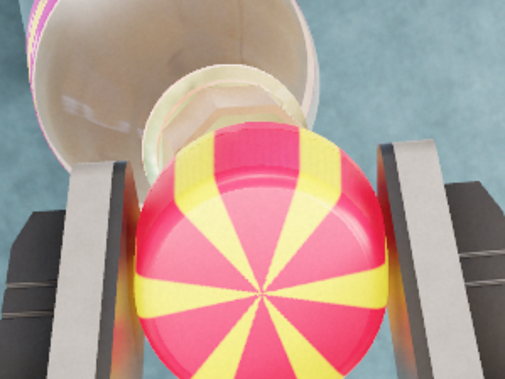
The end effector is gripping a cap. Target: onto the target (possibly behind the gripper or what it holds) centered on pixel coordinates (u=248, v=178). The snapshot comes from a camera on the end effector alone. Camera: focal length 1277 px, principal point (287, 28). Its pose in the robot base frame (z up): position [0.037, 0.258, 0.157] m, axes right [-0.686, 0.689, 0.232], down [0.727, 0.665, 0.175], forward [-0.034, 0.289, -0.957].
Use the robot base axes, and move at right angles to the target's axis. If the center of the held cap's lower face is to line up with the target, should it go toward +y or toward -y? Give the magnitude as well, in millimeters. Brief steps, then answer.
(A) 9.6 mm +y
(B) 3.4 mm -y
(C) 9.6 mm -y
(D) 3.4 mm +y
Move to the right ≈ 7.7 mm, along [-0.71, 0.71, 0.00]
Move toward the bottom of the picture ≈ 5.8 mm, along [0.71, 0.71, 0.00]
y: 7.7 × 0.71 + 5.8 × 0.71 = 9.6 mm
Answer: A

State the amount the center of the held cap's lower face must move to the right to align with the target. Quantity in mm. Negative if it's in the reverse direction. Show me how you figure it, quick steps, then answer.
Leading end at (261, 240), target at (248, 178)
Gap along the axis ≈ 45.8 mm
Pushed straight on, it lands at (201, 146)
Its miss has a component of 46.6 px to the left
Scale that way ≈ 6.02 px/mm
Offset = 46.6 / 6.02 = 7.7 mm
Answer: +7.7

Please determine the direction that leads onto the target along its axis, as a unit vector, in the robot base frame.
[0.00, 0.00, -1.00]

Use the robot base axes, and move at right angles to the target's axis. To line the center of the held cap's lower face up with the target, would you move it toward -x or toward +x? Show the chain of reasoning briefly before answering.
Move to the right ≈ 7.7 mm, along [-0.71, 0.71, 0.00]
Move toward the bottom of the picture ≈ 5.8 mm, along [0.71, 0.71, 0.00]
x: 7.7 × -0.71 + 5.8 × 0.71 = -1.3 mm
Answer: -x

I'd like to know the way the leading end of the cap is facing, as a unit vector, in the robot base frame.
[-0.15, 0.16, -0.98]

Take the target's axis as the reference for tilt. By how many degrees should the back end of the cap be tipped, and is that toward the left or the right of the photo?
12°, toward the right.

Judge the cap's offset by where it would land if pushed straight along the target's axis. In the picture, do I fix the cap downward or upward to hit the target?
Fix it downward in the picture.

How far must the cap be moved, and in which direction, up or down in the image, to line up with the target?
5.8 mm down
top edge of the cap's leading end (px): (261, 120)
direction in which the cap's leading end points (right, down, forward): [-0.02, -0.17, 0.98]
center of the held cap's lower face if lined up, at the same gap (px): (319, 278)
